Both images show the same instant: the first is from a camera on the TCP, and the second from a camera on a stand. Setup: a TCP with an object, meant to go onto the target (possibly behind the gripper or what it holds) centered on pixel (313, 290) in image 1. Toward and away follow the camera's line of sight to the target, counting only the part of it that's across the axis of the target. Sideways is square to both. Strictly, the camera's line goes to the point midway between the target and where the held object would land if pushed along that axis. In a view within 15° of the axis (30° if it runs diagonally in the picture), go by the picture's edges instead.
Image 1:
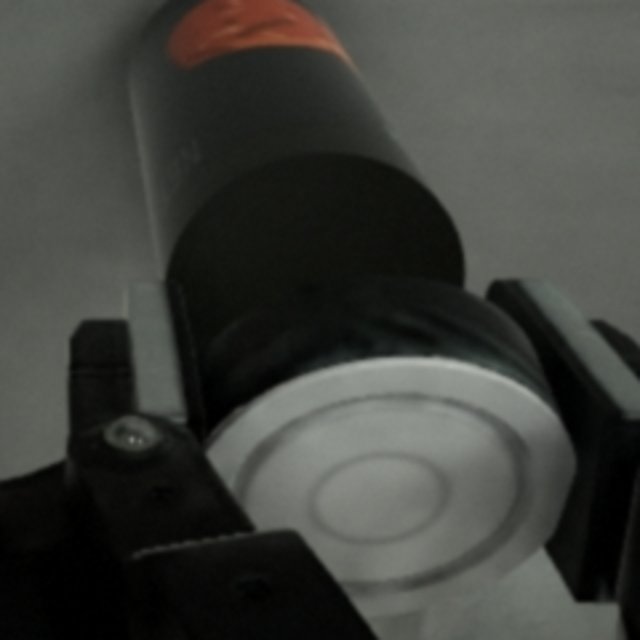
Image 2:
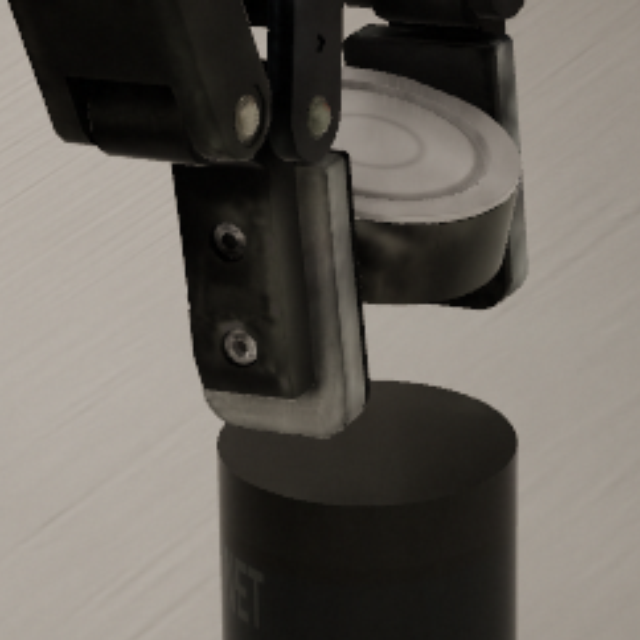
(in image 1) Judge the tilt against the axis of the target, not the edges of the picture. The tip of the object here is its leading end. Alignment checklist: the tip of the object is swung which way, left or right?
right
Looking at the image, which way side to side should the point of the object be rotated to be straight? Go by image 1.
Left
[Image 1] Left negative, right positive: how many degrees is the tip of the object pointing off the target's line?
5°
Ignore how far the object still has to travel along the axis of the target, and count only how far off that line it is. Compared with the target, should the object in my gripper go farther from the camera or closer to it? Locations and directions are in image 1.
It should go farther from the camera.
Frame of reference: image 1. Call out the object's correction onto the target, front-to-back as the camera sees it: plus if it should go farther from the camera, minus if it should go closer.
+1.6 mm
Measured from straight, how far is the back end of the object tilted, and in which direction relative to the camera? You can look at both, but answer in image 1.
11°, away from the camera
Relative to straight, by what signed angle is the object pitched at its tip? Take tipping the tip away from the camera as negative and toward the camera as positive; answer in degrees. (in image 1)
+11°
